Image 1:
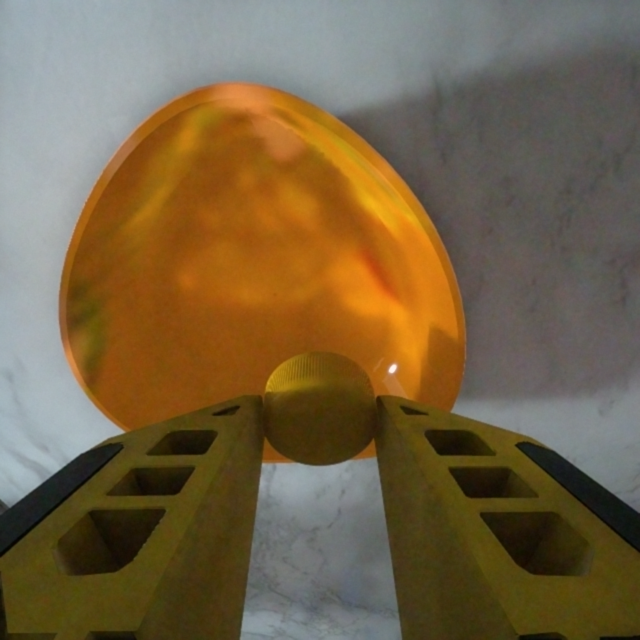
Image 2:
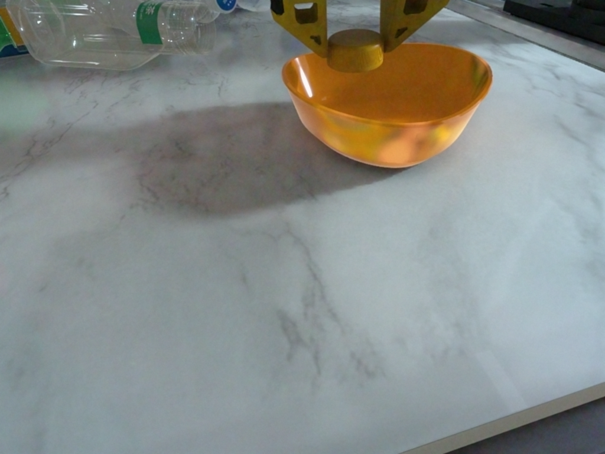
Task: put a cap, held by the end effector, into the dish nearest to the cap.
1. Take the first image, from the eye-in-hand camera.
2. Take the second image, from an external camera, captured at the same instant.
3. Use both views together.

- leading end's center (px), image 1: (319, 396)
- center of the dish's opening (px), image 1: (272, 348)
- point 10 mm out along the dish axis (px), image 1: (267, 373)
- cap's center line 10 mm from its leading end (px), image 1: (320, 422)
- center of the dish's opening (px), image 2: (382, 73)
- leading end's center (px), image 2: (354, 61)
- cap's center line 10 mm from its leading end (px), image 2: (354, 41)
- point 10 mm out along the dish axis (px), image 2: (384, 52)
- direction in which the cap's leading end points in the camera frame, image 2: [0.07, 0.69, 0.72]
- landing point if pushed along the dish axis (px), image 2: (354, 65)
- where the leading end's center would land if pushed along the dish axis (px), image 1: (319, 391)
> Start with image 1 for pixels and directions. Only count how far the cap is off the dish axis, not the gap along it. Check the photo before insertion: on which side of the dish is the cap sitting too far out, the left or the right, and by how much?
The right, 13.9 mm
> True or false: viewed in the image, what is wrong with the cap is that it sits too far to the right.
True
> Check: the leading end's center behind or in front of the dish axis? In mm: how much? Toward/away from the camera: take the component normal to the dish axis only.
behind, 13.4 mm
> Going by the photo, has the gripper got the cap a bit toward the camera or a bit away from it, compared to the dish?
A bit away from the camera, 13.4 mm.
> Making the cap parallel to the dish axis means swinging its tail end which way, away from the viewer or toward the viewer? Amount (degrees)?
away, 3°
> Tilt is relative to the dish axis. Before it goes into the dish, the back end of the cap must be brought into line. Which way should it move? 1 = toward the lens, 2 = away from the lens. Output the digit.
2
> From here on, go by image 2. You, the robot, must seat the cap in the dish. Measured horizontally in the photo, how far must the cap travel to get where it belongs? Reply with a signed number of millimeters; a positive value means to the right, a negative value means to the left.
+15.2 mm
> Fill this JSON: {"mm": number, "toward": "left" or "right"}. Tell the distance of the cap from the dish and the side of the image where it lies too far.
{"mm": 15.2, "toward": "left"}
